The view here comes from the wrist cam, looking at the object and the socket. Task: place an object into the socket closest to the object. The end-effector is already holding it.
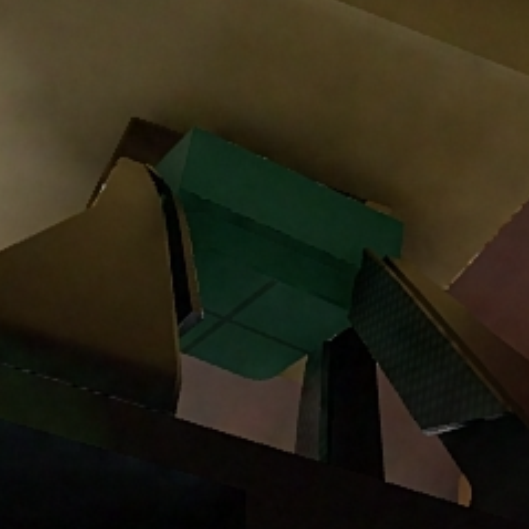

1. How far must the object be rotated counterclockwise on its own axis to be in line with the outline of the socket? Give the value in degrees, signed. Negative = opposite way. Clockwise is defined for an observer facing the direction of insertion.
9

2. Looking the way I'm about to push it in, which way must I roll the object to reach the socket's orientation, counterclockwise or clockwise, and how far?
Counterclockwise, 9°.

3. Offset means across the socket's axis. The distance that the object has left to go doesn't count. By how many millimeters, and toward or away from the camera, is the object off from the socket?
6.2 mm toward the camera.

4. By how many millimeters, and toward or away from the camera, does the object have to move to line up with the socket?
6.2 mm away from the camera.

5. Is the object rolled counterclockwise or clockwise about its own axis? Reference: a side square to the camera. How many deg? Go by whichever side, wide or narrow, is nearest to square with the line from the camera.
23° clockwise

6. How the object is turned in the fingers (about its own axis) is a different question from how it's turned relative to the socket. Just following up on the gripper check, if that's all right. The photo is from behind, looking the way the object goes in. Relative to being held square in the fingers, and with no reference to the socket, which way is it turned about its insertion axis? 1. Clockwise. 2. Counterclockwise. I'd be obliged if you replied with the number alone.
1

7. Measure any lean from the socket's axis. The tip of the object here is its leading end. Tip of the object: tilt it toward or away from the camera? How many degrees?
Away, 5°

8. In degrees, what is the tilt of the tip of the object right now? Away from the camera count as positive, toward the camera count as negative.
-5°

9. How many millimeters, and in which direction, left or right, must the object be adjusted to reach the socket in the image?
3.2 mm, left
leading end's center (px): [243, 227]
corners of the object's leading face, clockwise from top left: [194, 125], [405, 222], [284, 311], [91, 230]
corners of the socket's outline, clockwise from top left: [132, 115], [393, 209], [288, 340], [57, 264]
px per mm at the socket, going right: 7.2
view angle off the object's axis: 58°
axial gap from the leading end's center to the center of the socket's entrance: 2.0 mm
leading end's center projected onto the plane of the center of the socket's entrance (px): [245, 215]
